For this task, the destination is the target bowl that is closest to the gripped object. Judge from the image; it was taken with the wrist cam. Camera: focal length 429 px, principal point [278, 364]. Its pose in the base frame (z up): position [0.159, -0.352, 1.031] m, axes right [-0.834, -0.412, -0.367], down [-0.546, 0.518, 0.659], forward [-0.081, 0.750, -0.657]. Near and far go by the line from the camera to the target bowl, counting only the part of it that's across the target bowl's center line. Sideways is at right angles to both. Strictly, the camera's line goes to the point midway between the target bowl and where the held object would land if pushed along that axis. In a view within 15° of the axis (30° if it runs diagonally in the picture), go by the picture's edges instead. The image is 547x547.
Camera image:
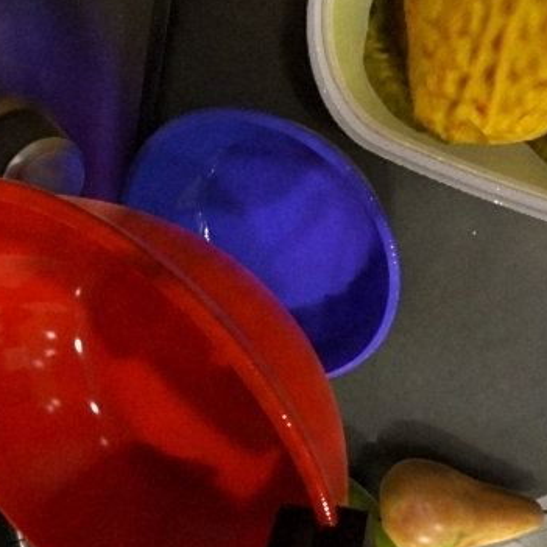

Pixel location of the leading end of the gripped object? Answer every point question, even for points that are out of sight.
[193, 386]
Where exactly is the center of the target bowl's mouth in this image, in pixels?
[249, 274]
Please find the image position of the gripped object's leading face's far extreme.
[143, 444]
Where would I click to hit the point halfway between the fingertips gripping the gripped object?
[333, 528]
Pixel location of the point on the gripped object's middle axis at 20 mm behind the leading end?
[153, 419]
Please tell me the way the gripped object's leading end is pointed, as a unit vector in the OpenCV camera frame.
[0.46, -0.45, 0.76]
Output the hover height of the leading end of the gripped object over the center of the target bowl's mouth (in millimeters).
80.5
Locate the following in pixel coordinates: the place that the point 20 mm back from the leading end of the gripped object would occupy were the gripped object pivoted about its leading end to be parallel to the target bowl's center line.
[161, 431]
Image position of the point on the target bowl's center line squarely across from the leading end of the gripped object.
[157, 390]
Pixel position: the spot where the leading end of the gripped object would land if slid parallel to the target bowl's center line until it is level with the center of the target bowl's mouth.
[281, 265]
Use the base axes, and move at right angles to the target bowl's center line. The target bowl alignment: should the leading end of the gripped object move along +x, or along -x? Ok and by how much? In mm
10.8 mm +x
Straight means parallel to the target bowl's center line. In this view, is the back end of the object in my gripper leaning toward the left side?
Yes
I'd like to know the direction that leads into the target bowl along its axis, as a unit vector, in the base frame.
[0.00, 0.00, -1.00]
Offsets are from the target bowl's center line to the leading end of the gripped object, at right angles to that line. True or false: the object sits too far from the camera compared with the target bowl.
False
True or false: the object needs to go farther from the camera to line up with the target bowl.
True
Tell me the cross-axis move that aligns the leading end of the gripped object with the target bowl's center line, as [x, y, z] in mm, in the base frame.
[10.8, 15.0, 0.0]
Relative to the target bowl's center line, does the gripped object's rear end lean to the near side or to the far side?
Near side
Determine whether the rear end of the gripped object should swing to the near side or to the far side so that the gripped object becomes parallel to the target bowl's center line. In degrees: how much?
7 degrees to the far side
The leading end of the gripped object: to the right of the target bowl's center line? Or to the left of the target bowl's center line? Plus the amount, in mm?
9.2 mm right
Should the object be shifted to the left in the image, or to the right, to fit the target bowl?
It should be shifted to the left.
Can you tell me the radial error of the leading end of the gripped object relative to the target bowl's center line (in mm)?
18.5
